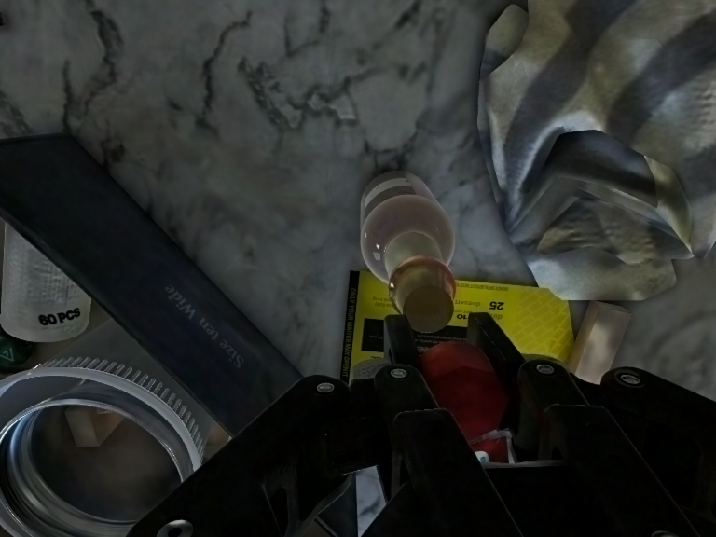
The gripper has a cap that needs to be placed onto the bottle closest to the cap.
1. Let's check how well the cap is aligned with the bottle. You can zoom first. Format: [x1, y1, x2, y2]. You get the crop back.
[340, 210, 550, 420]
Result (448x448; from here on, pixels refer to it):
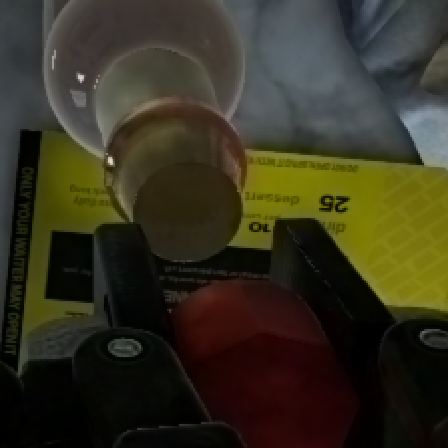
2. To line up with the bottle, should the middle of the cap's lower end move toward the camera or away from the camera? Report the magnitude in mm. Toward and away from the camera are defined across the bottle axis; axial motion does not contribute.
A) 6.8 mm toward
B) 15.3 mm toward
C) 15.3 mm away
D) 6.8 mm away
A
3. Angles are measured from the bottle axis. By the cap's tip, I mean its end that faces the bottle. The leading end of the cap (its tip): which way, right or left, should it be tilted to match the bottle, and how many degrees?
Right, 4°
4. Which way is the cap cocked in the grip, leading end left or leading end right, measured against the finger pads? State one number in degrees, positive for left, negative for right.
0
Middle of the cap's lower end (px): (237, 355)
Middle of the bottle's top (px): (187, 212)
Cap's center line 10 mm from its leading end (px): (255, 396)
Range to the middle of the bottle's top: 17.9 cm
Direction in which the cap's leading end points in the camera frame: [-0.05, -0.32, 0.95]
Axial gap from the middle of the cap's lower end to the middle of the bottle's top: 34.2 mm
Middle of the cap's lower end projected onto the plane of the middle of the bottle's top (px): (203, 247)
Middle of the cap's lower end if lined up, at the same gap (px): (219, 315)
